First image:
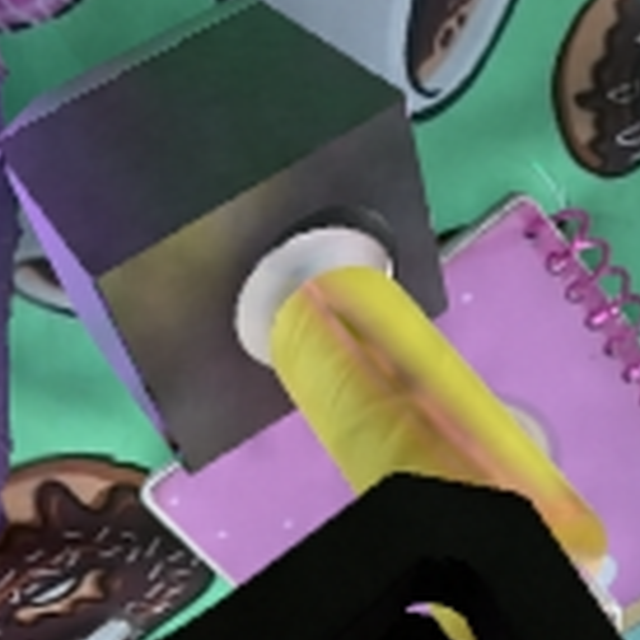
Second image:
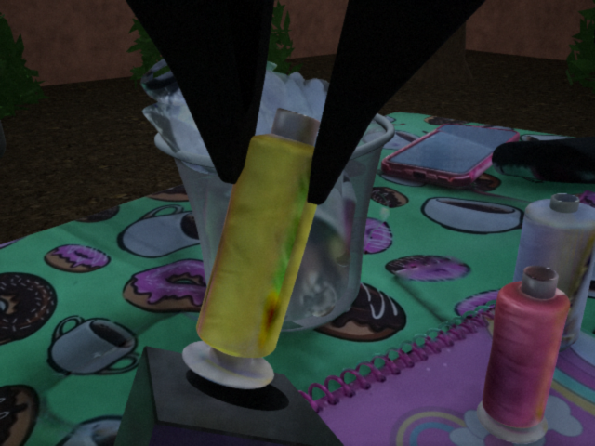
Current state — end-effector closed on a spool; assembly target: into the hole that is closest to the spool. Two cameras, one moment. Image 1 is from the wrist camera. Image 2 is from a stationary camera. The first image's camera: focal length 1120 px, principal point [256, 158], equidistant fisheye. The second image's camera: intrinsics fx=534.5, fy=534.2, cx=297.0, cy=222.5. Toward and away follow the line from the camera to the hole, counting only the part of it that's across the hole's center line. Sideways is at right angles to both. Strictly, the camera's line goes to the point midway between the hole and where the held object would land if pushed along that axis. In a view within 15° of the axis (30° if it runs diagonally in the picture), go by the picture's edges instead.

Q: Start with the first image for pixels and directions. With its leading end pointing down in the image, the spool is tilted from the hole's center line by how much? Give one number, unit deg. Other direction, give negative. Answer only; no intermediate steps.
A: -6
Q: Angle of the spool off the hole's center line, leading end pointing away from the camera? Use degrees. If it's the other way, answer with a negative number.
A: 6
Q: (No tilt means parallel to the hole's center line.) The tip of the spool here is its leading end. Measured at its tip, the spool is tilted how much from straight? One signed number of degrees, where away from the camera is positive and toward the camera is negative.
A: +6°
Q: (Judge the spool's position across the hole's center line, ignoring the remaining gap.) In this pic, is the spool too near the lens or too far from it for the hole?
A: Too near
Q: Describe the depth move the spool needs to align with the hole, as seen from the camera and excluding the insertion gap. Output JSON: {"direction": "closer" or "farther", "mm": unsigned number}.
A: {"direction": "farther", "mm": 6.1}
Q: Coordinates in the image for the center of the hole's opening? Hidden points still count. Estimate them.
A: [321, 290]
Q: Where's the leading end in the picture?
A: [314, 298]
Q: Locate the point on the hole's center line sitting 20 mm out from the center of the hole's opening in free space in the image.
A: [402, 367]
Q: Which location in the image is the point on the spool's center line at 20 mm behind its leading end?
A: [380, 386]
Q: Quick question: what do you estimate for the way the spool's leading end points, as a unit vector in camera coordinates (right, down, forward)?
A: [-0.36, -0.44, 0.82]
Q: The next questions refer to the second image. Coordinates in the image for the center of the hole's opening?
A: [237, 387]
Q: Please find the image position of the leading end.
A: [227, 365]
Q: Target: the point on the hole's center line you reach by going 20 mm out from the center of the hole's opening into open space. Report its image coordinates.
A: [260, 311]
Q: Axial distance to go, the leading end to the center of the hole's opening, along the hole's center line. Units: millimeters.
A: 5.8 mm
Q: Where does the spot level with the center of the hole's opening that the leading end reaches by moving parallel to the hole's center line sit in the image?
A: [220, 388]
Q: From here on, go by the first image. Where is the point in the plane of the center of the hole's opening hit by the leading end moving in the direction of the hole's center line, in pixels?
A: [291, 277]
